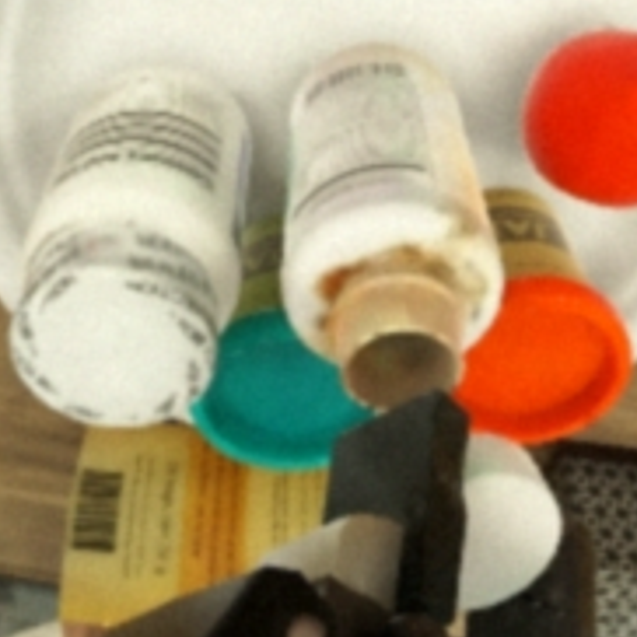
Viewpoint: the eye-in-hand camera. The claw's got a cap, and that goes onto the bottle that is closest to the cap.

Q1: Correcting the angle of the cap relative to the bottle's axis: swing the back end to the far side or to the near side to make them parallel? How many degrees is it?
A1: 14.4 degrees to the far side
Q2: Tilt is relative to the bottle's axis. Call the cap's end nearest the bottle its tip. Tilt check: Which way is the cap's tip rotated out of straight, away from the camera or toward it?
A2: The tip is rotated 14.4° away from the camera.
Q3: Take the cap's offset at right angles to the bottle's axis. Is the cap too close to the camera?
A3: No.
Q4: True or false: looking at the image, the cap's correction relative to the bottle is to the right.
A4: False
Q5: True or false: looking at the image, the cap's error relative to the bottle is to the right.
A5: True
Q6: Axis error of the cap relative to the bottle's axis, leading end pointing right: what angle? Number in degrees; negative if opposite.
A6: -11.9
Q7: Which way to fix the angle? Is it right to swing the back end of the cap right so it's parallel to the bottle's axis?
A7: no
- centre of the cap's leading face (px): (458, 503)
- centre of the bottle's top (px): (402, 373)
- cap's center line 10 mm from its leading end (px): (478, 542)
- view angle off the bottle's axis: 44.6 degrees
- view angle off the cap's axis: 41.0 degrees
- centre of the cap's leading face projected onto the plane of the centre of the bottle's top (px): (443, 394)
